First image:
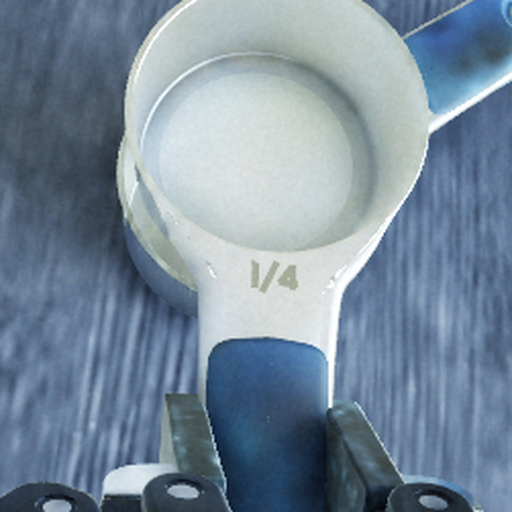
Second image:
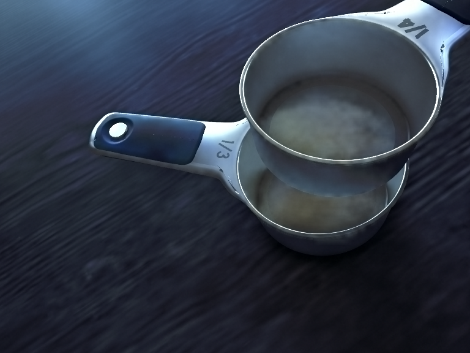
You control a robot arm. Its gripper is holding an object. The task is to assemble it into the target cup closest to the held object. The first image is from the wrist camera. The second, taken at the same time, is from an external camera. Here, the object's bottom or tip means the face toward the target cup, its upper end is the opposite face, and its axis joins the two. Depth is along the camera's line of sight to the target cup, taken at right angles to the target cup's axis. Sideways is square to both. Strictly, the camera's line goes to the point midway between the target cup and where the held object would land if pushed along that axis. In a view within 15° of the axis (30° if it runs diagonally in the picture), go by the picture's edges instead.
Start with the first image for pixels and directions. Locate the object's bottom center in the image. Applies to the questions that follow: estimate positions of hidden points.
(255, 164)
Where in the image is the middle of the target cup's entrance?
(252, 177)
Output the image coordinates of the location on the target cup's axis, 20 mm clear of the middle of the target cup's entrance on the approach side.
(273, 135)
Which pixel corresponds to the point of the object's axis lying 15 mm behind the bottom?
(268, 134)
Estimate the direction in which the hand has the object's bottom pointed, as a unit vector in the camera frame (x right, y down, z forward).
[-0.03, 0.16, 0.99]
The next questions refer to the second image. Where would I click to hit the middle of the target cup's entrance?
(317, 157)
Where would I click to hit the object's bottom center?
(330, 131)
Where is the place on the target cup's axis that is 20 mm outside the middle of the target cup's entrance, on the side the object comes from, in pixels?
(315, 125)
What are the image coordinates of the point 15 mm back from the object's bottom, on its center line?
(334, 103)
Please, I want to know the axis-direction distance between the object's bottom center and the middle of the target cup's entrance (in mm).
15
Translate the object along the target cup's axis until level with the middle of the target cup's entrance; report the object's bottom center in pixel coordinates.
(331, 154)
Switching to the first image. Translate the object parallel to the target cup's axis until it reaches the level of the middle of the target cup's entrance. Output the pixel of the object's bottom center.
(241, 193)
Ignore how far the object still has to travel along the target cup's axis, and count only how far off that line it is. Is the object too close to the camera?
Yes.
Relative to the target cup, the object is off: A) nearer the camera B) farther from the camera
A
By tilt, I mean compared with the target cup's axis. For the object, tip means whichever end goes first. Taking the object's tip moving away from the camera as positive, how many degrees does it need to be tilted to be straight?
-5°
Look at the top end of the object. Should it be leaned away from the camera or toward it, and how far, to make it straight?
Away from the camera, 5 degrees
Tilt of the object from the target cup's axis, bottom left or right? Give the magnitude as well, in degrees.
1° right
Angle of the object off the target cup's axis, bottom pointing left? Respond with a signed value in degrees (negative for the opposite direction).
-1
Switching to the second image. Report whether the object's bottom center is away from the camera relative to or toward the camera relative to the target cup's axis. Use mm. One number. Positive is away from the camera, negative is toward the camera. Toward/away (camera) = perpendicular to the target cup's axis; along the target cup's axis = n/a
+1
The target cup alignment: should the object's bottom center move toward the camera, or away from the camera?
toward
